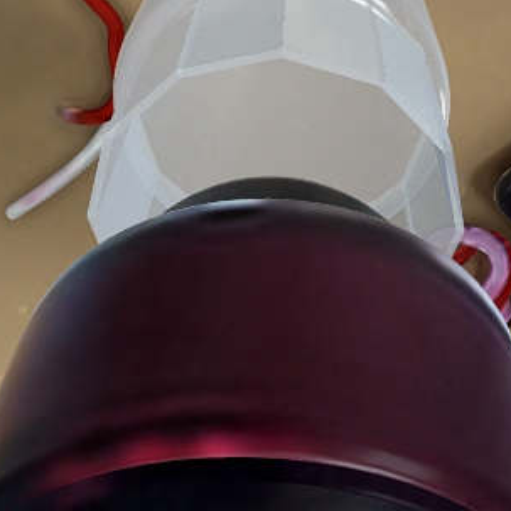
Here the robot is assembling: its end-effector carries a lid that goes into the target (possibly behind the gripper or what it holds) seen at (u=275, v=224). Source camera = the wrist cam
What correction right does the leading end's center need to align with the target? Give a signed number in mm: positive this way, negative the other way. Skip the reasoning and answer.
-0.7
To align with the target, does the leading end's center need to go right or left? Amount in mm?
0.7 mm left
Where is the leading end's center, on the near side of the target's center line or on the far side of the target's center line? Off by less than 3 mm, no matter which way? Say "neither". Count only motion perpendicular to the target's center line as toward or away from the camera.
Far side
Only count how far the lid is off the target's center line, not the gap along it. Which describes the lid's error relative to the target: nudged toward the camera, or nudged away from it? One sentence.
It's nudged away from the camera.
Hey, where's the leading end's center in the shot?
[275, 289]
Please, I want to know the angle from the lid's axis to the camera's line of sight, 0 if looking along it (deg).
39.3
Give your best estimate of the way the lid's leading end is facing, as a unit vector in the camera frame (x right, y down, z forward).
[0.02, -0.52, 0.85]
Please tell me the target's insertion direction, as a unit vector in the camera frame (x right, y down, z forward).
[0.02, -0.53, 0.85]
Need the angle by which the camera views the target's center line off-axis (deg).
35.3
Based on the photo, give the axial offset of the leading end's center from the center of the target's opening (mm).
5.8
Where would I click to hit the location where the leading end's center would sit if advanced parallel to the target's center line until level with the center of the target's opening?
[276, 267]
